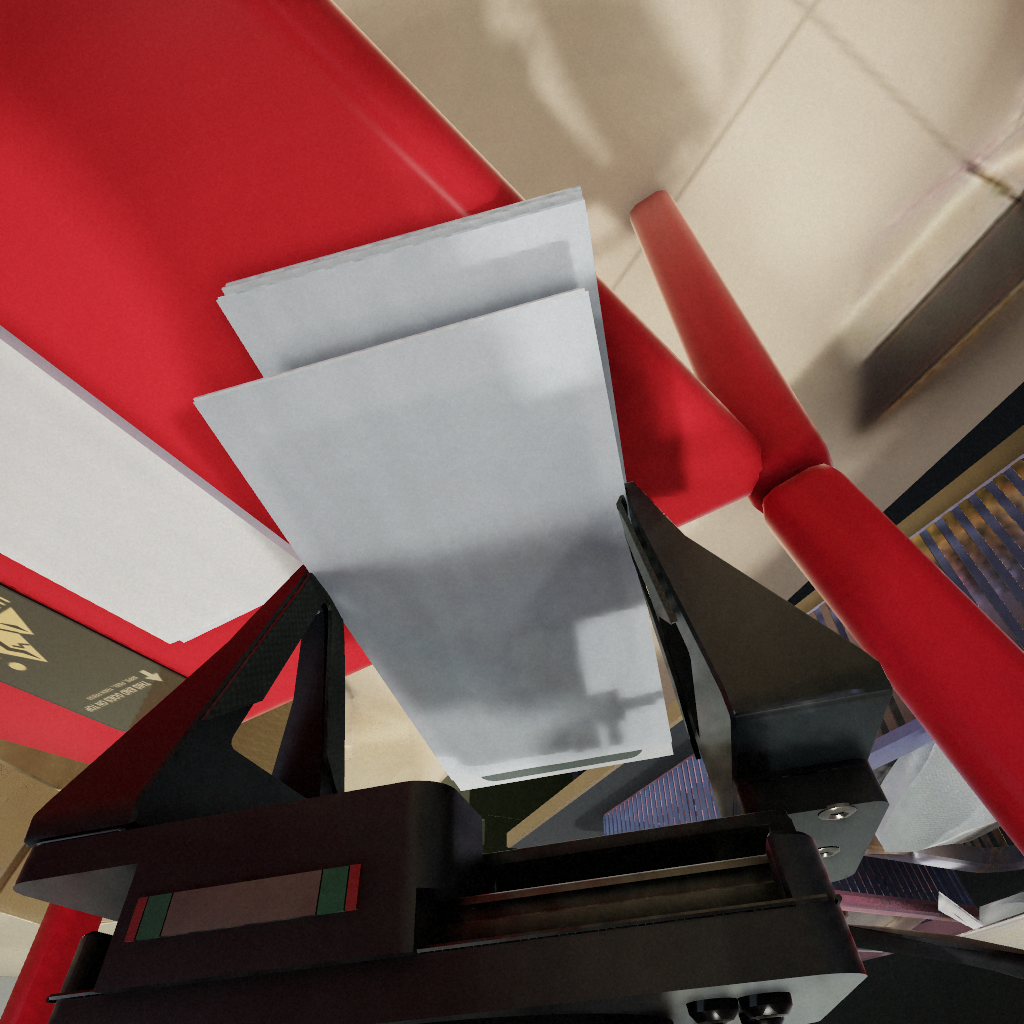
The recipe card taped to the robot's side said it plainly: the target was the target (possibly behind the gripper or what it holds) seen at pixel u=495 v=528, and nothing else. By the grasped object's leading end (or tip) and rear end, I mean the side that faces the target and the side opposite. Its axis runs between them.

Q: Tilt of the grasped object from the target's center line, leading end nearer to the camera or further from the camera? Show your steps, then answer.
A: If it were straight, the grasped object would be seen about 55° from end-on
It's seen about 49° from end-on
Its rear end leans 55 - 49 = 6° nearer to the camera, so its leading end points further from the camera
Final answer: further
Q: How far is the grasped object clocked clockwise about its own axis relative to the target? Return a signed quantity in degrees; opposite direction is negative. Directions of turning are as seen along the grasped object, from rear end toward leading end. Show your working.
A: Across its leading end, its midline runs from (368, 653) to (643, 595)
Matched to the target, that would run from (367, 651) to (643, 597)
So it's rolled about 1° anticlockwise
Final answer: -1
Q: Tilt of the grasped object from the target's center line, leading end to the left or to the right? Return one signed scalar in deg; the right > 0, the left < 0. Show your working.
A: Leading end at (501, 625)
10 mm back along its center line: (501, 653)
If it were straight, that would be at (501, 655)
The difference has a component of 0.5 px to the right
At about 3.59 px/mm, that's 0.5 / 3.59 = 0.1 mm
Its rear end leans asin(0.1 / 10) = 1° that way, so its leading end points to the left
Final answer: -1
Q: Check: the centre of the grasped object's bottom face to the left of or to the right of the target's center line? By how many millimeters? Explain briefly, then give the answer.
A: Leading end at (501, 625), target at (495, 528)
Gap along the axis ≈ 28.5 mm
Pushed straight on, it lands at (500, 552)
Its miss has a component of 4.4 px to the right
Scale that way ≈ 3.13 px/mm
Offset = 4.4 / 3.13 = 1.4 mm
Final answer: right, 1.4 mm
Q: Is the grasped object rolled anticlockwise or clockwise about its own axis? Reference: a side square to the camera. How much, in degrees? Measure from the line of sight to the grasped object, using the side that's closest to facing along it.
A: anticlockwise, 15°
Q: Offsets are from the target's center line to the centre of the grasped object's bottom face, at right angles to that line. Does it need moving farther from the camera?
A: No.
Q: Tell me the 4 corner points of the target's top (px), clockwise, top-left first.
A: (212, 300), (586, 198), (653, 655), (452, 685)
